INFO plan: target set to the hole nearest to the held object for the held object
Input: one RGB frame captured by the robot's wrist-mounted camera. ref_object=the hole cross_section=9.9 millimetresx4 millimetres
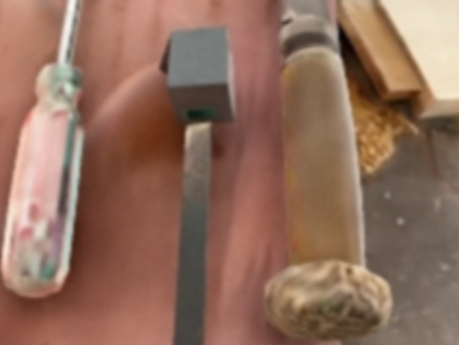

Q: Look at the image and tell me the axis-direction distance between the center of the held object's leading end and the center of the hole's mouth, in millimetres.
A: 7.6
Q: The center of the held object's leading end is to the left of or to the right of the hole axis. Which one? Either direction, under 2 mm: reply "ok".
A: ok
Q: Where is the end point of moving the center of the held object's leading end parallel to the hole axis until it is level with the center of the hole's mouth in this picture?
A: [199, 110]
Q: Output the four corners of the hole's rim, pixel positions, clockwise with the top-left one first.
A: [185, 111], [212, 109], [214, 116], [187, 118]
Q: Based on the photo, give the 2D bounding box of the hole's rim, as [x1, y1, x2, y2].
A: [185, 109, 214, 118]
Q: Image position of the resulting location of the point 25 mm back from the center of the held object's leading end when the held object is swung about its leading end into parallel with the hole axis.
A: [196, 172]
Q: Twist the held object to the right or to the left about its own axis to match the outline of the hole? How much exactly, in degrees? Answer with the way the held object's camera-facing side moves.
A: Unclear from this view: somewhere between 1° left and 30° right. I'd look again from closer, or from another side.
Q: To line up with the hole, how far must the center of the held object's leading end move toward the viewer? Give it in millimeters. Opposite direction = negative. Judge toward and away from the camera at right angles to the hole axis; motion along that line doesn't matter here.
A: -1.5
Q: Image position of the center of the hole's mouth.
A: [199, 113]
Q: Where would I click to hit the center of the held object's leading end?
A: [198, 124]
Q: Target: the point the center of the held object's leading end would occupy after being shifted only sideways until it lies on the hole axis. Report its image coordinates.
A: [199, 127]
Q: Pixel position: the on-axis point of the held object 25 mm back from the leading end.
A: [196, 173]
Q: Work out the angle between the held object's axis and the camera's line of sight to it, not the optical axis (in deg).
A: 44
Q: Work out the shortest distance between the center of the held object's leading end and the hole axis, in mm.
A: 1.5
